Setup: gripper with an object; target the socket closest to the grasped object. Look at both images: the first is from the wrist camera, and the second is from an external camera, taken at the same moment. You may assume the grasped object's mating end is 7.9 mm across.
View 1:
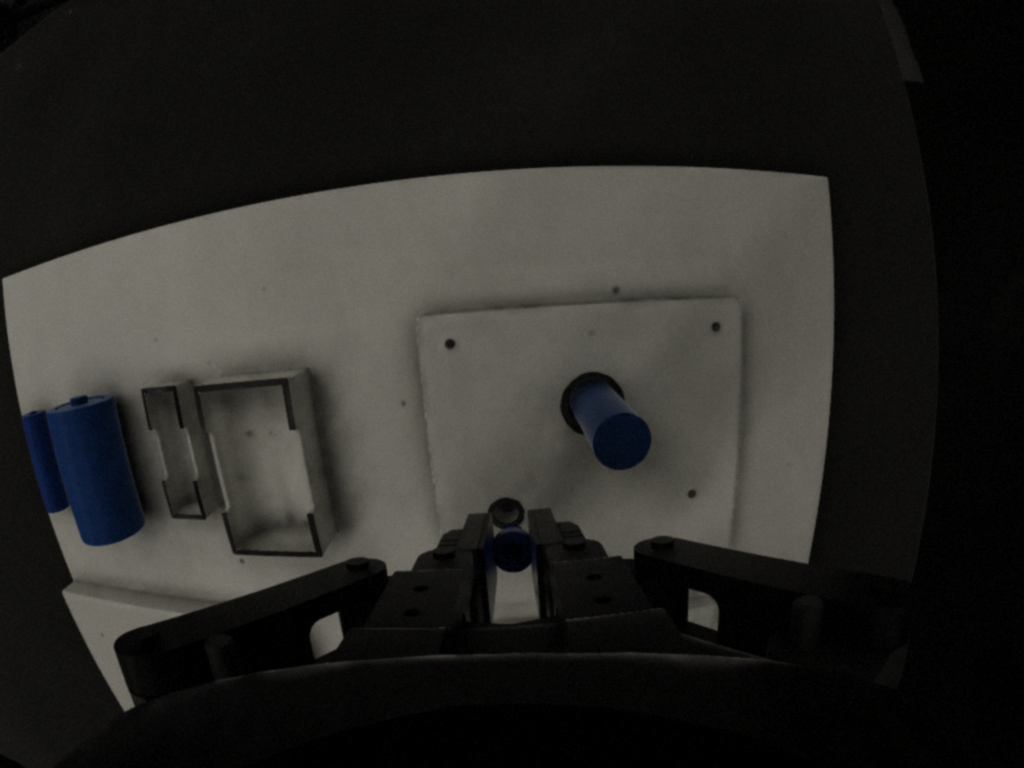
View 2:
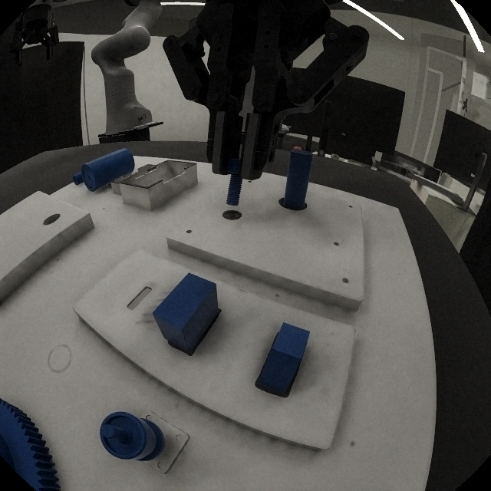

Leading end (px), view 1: (512, 535)
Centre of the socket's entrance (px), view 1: (506, 513)
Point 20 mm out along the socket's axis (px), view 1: (507, 541)
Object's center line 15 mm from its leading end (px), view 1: (512, 543)
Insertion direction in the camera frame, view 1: [-0.02, -0.20, 0.98]
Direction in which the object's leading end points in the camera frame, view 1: [0.00, 0.12, 0.99]
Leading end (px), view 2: (232, 204)
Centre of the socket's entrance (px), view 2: (232, 214)
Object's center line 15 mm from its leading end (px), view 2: (236, 180)
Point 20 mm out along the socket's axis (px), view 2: (232, 186)
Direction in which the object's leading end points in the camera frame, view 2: [-0.17, 0.92, 0.35]
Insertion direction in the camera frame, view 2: [-0.04, 0.79, 0.61]
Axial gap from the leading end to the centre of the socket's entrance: 9.8 mm
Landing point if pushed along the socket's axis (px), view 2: (232, 217)
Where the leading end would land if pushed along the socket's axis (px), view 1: (512, 522)
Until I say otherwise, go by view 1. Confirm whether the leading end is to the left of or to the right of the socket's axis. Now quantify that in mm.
Right, 1.9 mm
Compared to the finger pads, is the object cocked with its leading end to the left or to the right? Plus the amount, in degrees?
0°
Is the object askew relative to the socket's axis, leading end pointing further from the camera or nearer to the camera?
Further
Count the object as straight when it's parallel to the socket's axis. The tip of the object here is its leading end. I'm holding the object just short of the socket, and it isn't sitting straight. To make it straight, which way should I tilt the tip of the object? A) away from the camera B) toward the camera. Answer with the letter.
B
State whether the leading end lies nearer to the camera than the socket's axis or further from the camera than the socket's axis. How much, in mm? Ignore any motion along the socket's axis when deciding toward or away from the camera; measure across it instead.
Further, 3.4 mm
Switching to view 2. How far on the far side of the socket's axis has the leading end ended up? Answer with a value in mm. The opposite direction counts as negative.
-3.9
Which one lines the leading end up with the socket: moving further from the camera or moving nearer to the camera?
Further
